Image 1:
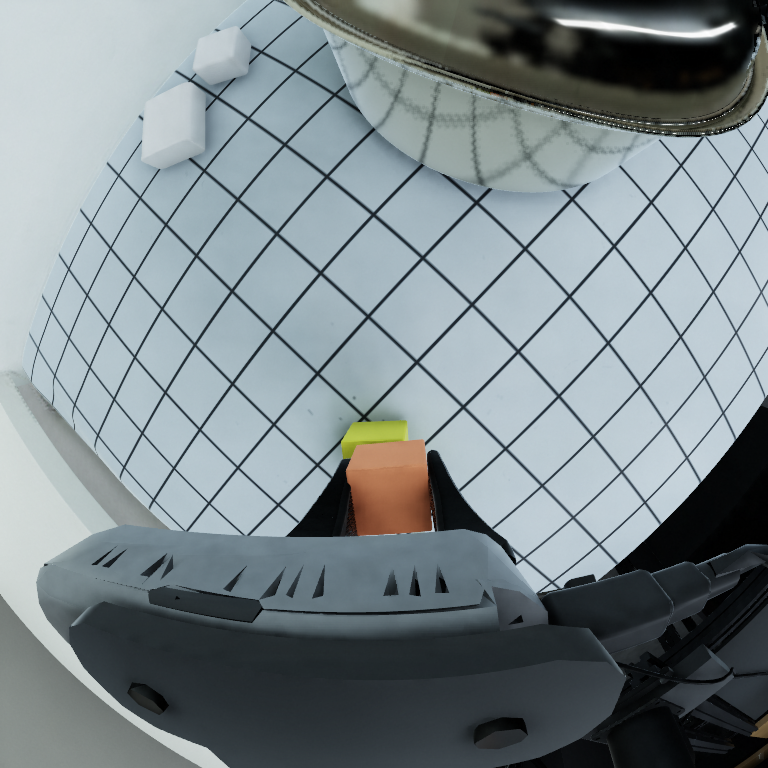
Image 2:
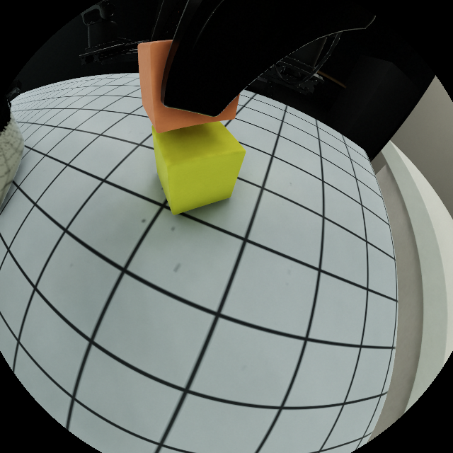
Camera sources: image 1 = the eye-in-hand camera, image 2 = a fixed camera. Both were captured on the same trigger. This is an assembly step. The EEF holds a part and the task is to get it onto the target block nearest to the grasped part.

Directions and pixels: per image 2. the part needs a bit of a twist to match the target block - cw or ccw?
cw
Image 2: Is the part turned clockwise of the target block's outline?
No.
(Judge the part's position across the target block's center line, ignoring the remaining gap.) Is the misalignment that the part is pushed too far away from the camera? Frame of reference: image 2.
Yes
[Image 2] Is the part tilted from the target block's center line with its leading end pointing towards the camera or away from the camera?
Towards
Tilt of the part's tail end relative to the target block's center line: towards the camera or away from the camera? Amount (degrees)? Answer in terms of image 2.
Away, 2°
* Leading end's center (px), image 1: (393, 472)
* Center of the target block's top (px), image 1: (374, 470)
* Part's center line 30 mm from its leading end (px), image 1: (390, 499)
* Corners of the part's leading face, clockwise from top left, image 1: (355, 444), (424, 438), (429, 498), (364, 503)
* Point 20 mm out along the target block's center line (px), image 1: (369, 487)
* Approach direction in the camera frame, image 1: [0.11, -0.21, 0.97]
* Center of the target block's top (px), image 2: (195, 134)
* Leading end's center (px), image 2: (184, 110)
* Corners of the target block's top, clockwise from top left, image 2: (150, 124), (215, 114), (248, 151), (167, 167)
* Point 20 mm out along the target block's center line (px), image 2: (200, 93)
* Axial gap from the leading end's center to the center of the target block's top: 8 mm
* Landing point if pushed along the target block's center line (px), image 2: (183, 124)
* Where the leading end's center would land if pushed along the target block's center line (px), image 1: (394, 466)
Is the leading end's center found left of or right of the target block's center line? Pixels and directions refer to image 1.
Right
